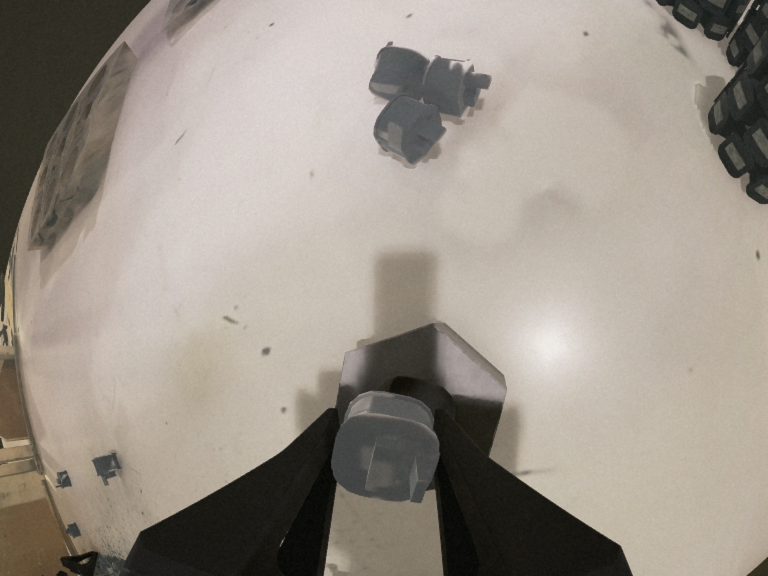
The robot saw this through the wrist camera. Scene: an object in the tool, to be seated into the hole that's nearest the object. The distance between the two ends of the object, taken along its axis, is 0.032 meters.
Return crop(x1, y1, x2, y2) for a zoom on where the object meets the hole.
crop(300, 320, 500, 520)
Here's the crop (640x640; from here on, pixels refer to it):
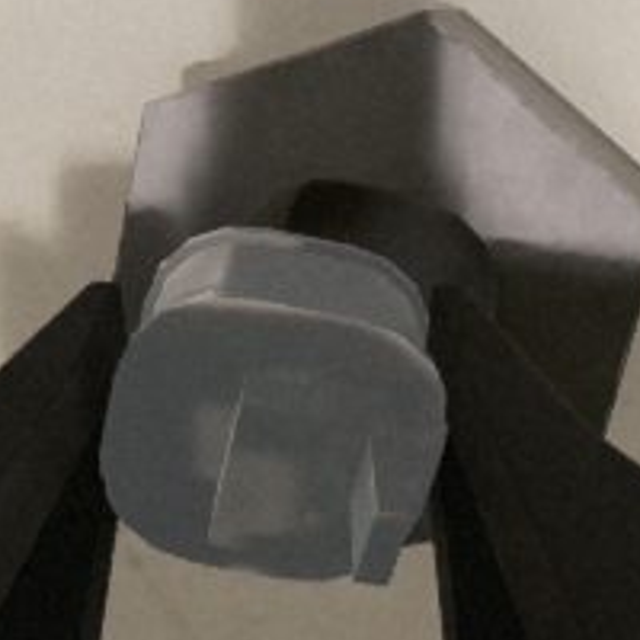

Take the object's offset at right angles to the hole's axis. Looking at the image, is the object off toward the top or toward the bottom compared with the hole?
It's off toward the bottom of the image.

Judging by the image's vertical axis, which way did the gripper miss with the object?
Down

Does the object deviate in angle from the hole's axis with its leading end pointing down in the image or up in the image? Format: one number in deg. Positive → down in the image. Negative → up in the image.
-7.7

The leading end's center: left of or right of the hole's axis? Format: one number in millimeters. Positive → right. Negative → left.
-5

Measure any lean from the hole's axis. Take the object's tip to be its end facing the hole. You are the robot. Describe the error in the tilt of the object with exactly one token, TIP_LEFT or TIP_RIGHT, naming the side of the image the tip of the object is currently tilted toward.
TIP_LEFT

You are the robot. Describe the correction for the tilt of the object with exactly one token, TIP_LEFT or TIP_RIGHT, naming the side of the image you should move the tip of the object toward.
TIP_RIGHT

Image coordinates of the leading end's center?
[278, 361]

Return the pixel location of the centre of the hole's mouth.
[358, 313]

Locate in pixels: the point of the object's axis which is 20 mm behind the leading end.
[270, 455]

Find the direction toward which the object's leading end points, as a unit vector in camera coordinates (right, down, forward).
[0.05, -0.03, 1.00]

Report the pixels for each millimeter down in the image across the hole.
7.5

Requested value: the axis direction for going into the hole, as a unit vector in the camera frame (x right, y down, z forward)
[0.32, 0.10, 0.94]

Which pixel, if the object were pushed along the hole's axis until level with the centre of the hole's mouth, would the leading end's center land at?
[322, 316]
